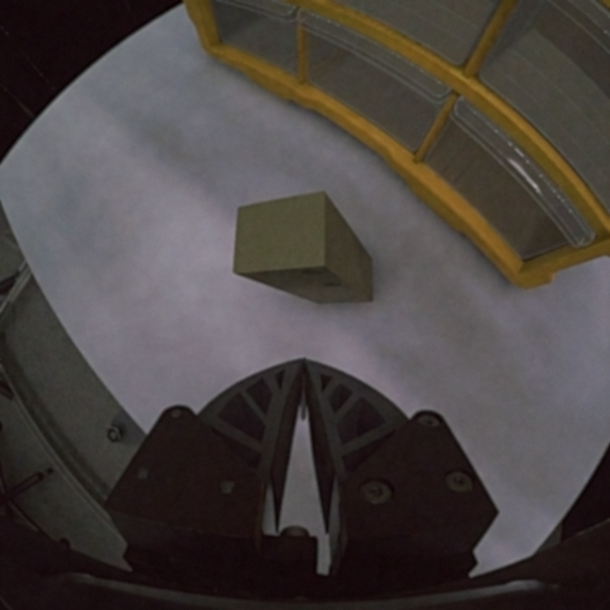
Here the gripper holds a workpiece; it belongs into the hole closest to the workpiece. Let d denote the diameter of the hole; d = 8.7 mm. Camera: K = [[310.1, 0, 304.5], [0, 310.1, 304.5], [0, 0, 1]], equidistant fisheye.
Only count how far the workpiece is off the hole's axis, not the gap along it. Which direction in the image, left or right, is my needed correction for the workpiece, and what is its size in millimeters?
Right, 2.6 mm
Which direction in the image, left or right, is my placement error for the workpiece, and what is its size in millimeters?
Left, 2.6 mm
